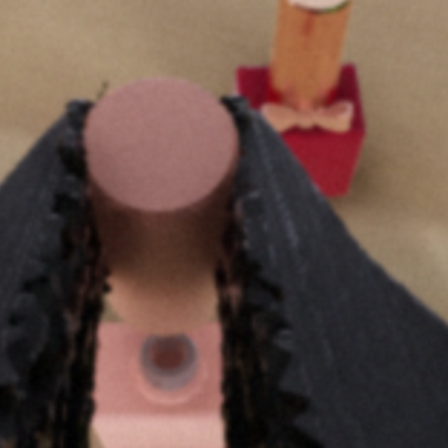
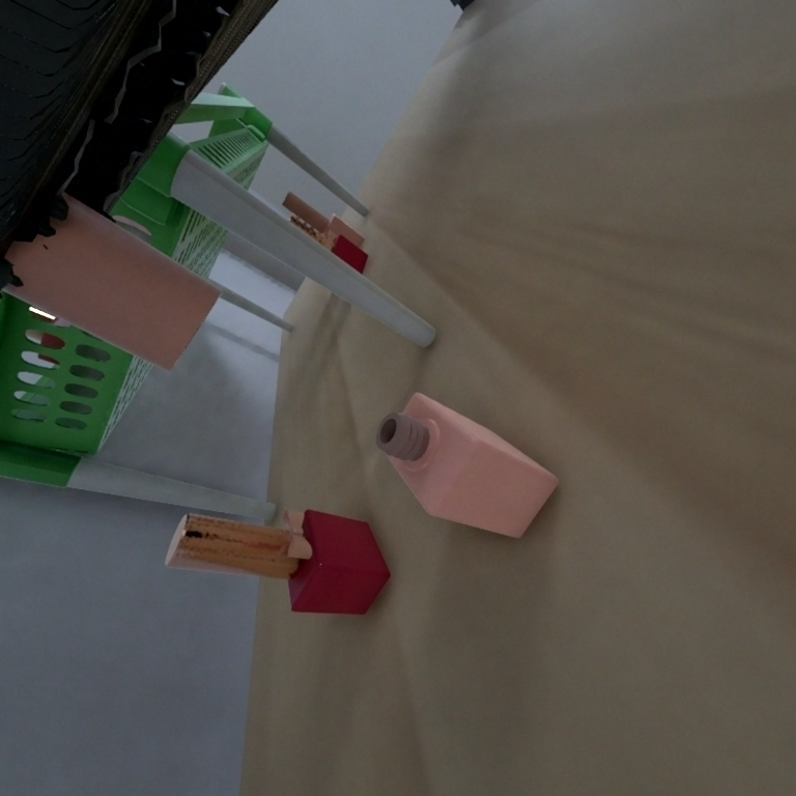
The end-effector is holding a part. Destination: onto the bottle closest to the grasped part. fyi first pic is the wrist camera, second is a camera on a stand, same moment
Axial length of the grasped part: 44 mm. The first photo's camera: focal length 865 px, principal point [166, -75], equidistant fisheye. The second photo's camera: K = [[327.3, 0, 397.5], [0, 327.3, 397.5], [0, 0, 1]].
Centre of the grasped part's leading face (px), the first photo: [165, 276]
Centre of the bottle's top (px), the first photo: [167, 353]
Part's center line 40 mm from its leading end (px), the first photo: [159, 160]
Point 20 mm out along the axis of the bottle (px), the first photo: [164, 317]
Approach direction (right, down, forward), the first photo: [0.03, 0.72, 0.69]
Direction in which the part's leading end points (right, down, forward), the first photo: [0.01, 0.65, 0.76]
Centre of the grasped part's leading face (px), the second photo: [196, 331]
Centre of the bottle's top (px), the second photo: [388, 430]
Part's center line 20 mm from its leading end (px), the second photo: [56, 252]
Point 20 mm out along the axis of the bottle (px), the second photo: [316, 401]
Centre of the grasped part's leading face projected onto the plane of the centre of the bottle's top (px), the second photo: [392, 418]
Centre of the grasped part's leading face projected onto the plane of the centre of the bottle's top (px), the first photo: [173, 368]
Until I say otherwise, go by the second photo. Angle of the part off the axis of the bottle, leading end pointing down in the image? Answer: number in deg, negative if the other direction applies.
+6
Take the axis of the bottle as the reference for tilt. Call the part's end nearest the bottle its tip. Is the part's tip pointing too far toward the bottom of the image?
Yes
